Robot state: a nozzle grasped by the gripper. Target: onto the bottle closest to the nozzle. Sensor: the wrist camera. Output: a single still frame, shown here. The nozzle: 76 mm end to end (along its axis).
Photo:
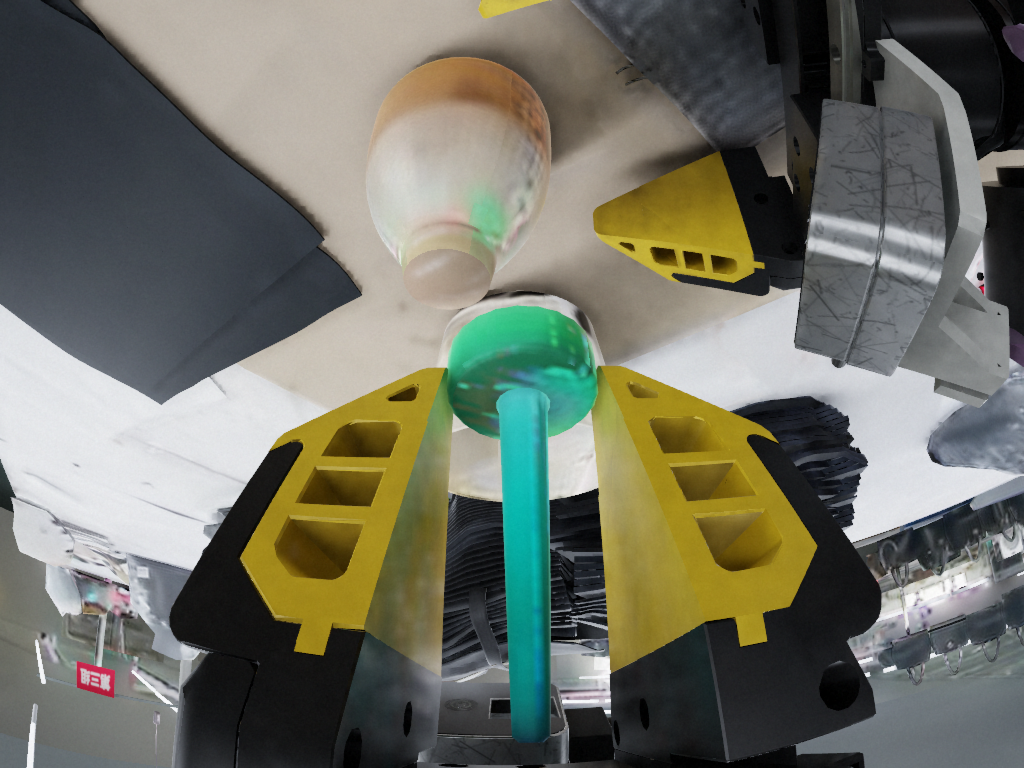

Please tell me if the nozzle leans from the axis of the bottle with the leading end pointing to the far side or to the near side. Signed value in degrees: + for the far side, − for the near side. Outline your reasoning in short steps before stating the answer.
If it were straight, the nozzle would be seen about 55° from end-on
It's seen about 46° from end-on
Its rear end leans 55 - 46 = 9° to the near side, so its leading end points to the far side
Answer: 9

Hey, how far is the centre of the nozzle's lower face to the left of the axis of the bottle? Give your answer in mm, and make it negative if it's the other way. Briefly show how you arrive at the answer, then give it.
Leading end at [520, 358], bottle at [446, 281]
Gap along the axis ≈ 31.4 mm
Pushed straight on, it lands at [517, 260]
Its miss has a component of 70.0 px right
Scale that way ≈ 3.75 px/mm
Offset = 70.0 / 3.75 = 18.7 mm
Answer: -18.7

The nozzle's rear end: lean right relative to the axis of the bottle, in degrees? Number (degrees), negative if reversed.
0

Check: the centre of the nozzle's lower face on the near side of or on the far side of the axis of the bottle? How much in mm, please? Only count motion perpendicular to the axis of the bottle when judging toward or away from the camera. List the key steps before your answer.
Leading end at [520, 358], bottle at [446, 281]
Gap along the axis ≈ 31.4 mm
Pushed straight on, it lands at [517, 260]
Its miss has a component of 23.1 px to the near side
Scale that way ≈ 2.64 px/mm
Offset = 23.1 / 2.64 = 8.8 mm
Answer: Near side, 8.8 mm
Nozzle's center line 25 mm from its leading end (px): [525, 455]
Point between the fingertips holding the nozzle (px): [522, 383]
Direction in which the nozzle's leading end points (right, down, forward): [-0.02, -0.76, 0.65]
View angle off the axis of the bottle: 46°
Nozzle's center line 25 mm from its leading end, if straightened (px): [524, 464]
